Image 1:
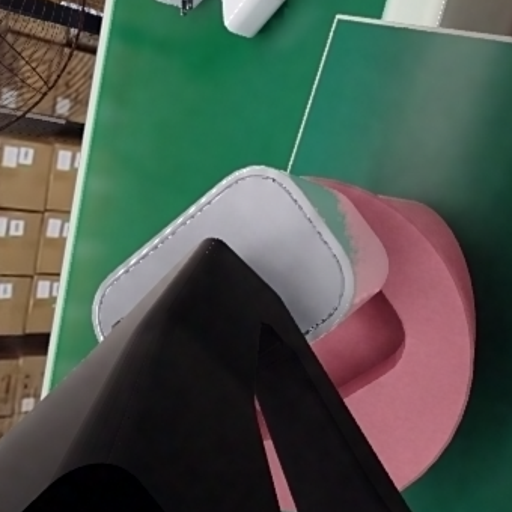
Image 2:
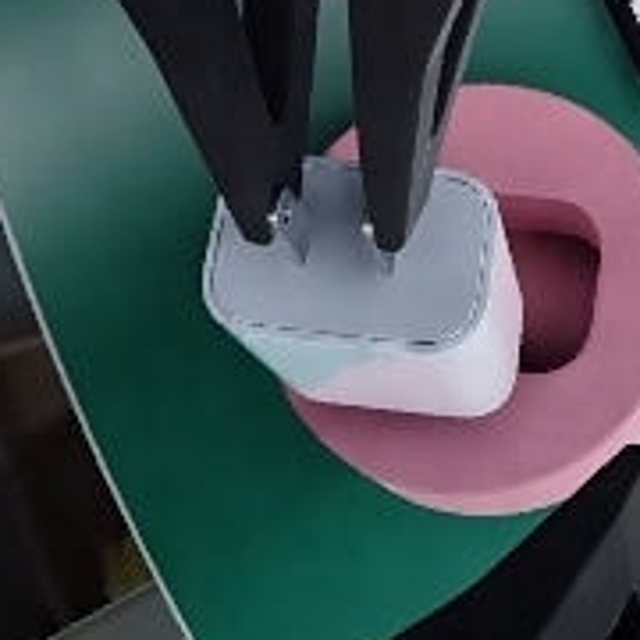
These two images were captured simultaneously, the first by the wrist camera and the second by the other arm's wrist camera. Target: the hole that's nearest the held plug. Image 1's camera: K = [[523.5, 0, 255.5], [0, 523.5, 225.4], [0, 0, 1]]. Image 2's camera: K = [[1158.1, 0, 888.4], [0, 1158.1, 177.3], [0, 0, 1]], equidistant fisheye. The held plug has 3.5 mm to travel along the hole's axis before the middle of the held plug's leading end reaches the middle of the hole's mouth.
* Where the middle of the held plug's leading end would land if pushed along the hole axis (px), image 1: (294, 276)
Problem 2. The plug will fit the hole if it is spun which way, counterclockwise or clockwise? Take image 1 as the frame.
clockwise
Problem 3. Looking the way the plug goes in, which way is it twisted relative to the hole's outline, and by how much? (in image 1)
Counterclockwise, 2°
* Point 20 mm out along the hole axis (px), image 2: (442, 232)
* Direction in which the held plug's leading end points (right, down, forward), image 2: [-0.21, 0.39, 0.89]
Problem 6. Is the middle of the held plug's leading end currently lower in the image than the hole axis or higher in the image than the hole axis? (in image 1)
Higher
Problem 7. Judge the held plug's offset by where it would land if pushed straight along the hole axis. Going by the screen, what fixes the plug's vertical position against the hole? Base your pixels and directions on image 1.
Bring it lower
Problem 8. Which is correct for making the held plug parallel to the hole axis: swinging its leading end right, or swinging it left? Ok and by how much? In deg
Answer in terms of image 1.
4 degrees left
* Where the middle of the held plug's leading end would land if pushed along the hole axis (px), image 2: (406, 339)
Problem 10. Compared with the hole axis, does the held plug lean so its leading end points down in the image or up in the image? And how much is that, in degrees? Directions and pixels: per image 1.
1 degree up
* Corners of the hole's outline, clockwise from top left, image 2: (359, 180), (608, 203), (586, 379), (324, 349)
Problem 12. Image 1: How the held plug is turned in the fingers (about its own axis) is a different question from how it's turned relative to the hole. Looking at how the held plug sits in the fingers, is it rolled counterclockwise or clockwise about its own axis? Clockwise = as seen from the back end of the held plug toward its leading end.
Counterclockwise
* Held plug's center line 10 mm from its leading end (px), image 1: (277, 281)
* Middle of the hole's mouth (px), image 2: (465, 276)
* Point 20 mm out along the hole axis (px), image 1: (272, 362)
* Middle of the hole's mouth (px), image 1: (293, 343)
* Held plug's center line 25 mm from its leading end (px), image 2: (371, 288)
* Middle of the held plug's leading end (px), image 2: (401, 333)
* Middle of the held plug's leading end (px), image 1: (291, 277)
